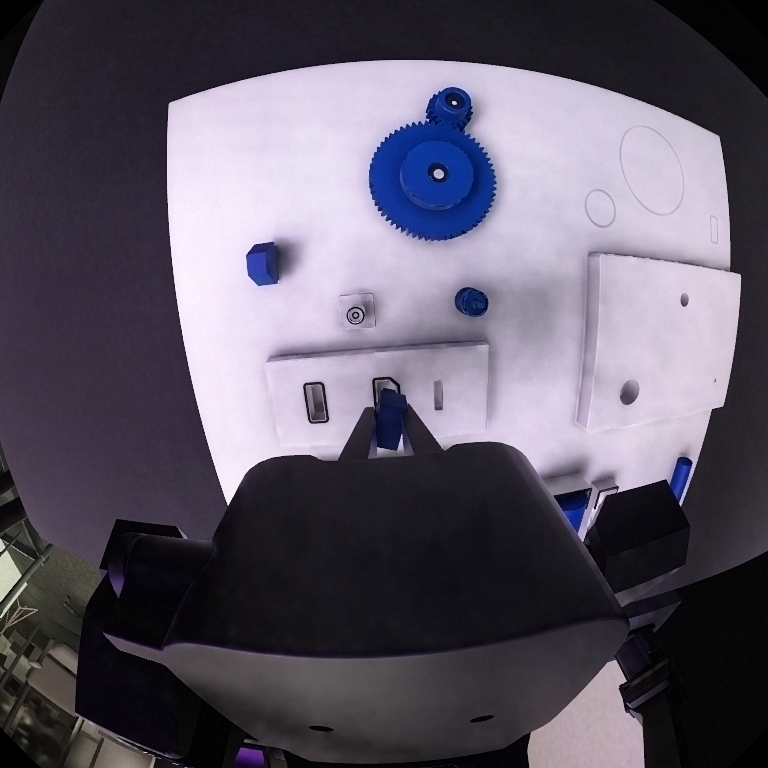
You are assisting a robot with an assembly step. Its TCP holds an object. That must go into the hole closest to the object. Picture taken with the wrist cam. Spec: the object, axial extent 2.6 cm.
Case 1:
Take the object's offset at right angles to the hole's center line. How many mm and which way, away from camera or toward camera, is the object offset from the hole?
0.9 mm away from the camera.

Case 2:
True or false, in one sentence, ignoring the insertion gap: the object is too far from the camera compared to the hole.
True, it is too far from the camera.

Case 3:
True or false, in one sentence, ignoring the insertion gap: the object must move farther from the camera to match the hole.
False, it must not move farther from the camera.
